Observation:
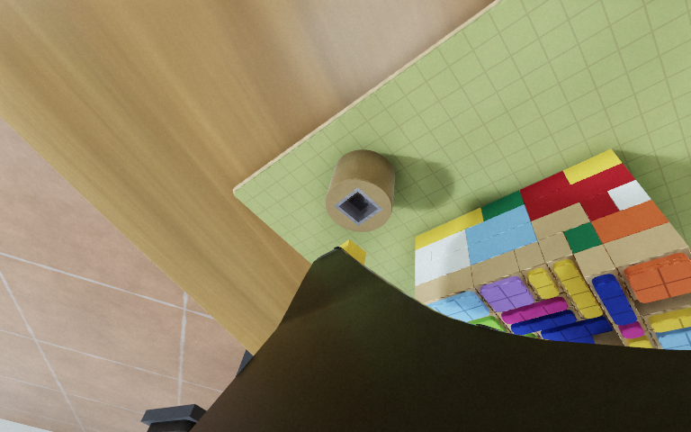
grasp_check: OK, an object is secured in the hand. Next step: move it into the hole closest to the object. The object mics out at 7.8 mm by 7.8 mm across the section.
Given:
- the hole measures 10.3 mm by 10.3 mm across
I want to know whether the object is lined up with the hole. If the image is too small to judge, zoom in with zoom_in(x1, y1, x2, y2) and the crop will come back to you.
zoom_in(290, 170, 410, 290)
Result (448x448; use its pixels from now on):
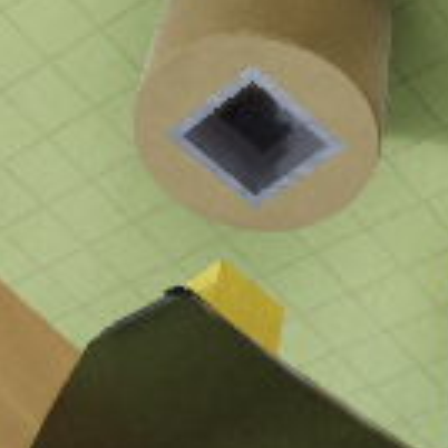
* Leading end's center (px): (224, 302)
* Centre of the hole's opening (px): (254, 140)
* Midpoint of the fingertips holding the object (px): (249, 338)
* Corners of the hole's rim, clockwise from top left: (181, 135), (253, 80), (328, 145), (255, 196)
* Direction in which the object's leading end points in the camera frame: [0.16, -0.65, 0.74]
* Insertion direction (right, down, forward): [0.15, -0.65, 0.75]
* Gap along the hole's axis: 0.0175 m
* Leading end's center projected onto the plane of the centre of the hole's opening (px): (248, 176)
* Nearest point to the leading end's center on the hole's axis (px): (229, 266)

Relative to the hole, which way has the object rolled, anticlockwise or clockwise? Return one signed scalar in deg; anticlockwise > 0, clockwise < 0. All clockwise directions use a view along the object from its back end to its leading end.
1.3

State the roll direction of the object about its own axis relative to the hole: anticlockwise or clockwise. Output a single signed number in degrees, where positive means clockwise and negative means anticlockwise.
-1.3

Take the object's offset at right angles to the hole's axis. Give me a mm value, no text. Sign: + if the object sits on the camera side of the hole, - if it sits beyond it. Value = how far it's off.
-4.7

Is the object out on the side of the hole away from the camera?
Yes

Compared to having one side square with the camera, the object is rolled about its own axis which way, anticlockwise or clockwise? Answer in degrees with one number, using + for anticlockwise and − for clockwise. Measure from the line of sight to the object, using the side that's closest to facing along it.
-34.1
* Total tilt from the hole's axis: 0.6°
